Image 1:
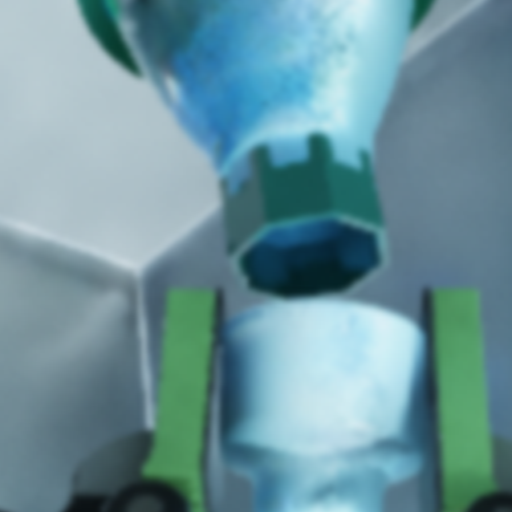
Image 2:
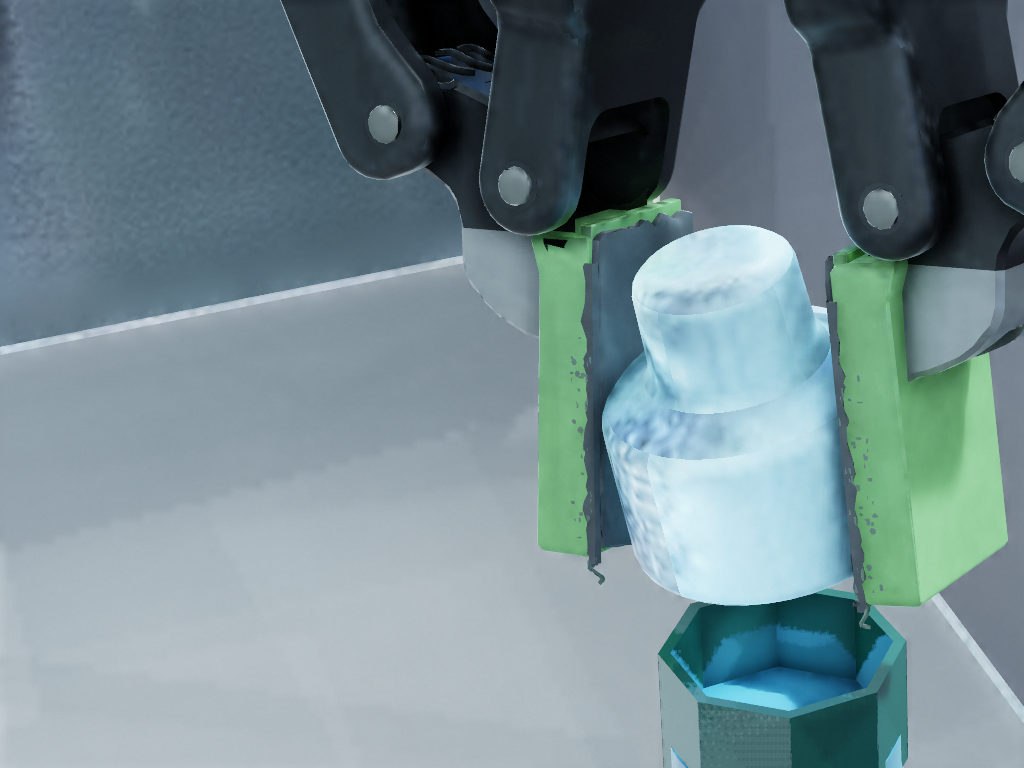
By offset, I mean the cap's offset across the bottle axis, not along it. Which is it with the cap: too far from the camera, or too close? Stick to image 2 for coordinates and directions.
Too far from the camera, 2 mm.
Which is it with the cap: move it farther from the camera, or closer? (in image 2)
Move it closer to the camera, 2 mm.
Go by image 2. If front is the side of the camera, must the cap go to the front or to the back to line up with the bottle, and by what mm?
To the front, 2 mm.
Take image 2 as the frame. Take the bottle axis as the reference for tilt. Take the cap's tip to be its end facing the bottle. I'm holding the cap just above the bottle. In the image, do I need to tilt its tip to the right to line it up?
No
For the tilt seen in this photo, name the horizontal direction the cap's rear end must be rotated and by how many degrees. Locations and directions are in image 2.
Right, 11.2°
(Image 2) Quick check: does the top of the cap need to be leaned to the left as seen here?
No.
